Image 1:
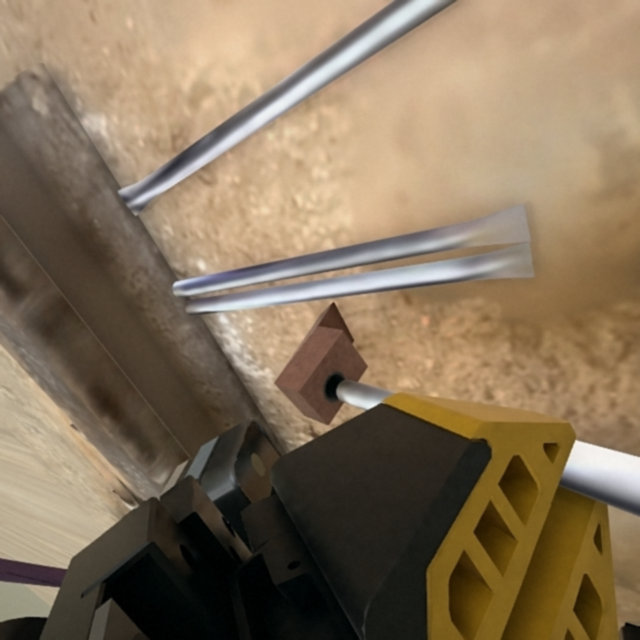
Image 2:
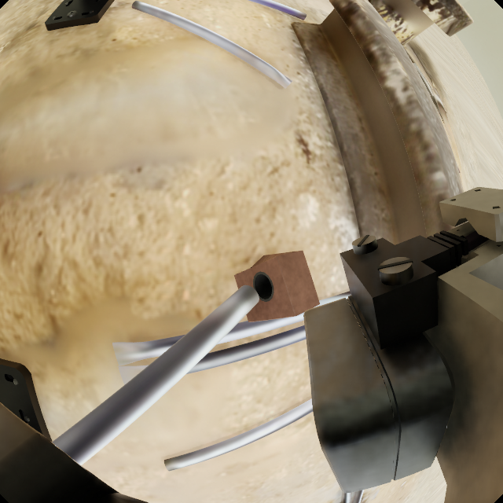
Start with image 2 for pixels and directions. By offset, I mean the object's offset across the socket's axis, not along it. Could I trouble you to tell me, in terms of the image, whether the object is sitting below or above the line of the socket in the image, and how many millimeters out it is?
Below, 2 mm
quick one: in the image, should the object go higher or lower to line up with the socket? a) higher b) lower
a
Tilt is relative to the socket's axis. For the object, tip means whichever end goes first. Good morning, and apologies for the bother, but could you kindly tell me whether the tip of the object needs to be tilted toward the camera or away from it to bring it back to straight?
Toward
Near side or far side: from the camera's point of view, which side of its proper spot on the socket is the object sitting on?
Near side
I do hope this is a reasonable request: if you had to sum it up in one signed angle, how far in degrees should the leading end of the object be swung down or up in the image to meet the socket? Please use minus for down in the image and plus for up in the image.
-19°
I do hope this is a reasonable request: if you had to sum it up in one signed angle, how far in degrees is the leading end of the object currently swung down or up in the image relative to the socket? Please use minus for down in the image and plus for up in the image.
+19°
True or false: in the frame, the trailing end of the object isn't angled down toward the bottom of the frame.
False
